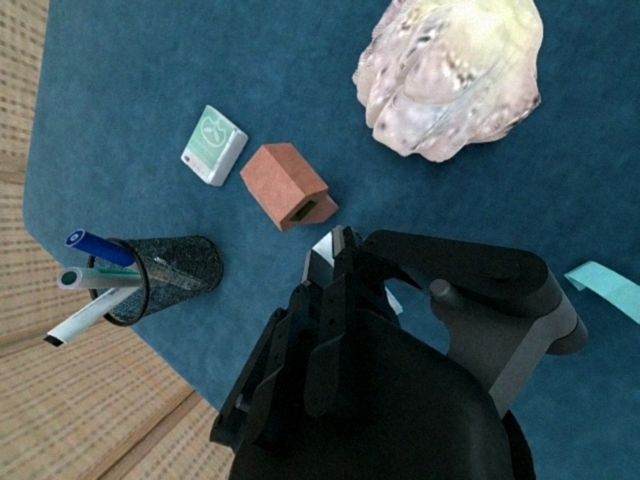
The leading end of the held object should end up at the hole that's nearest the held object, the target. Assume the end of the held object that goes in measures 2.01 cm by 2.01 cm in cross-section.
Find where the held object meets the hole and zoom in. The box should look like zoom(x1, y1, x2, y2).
zoom(260, 180, 360, 280)
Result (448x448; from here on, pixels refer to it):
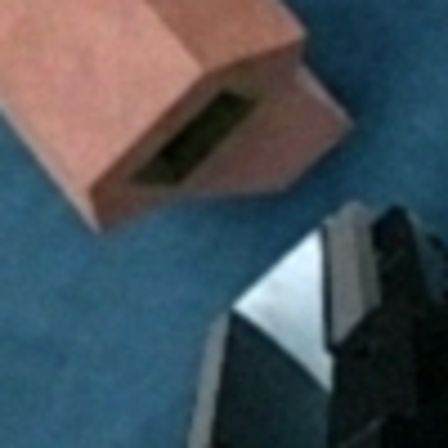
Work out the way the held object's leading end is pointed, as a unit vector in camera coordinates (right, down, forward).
[-0.63, -0.77, 0.13]
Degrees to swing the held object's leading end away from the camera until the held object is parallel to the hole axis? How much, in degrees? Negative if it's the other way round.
0.2
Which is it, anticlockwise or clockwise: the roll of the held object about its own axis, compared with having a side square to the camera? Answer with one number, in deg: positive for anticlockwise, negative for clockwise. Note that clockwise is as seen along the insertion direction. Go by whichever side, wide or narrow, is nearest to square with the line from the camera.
20.5
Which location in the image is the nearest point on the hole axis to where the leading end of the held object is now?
(285, 246)
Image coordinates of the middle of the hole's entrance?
(199, 140)
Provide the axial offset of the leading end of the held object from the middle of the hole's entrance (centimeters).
2.24
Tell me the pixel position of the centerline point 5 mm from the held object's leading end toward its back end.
(309, 274)
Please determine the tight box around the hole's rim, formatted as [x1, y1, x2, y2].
[126, 89, 263, 183]
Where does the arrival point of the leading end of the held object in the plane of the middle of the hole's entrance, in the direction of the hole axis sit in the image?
(208, 151)
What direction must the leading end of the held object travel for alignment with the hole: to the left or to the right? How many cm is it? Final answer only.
0.00 cm
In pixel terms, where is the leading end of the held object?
(290, 251)
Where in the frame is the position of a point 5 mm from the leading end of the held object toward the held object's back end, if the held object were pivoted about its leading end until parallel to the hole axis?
(309, 274)
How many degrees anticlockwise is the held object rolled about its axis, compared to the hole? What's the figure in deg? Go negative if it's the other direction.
5.8
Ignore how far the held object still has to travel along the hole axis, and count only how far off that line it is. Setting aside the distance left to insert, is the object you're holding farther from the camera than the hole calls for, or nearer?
Farther
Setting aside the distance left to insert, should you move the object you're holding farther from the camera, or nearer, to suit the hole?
Nearer
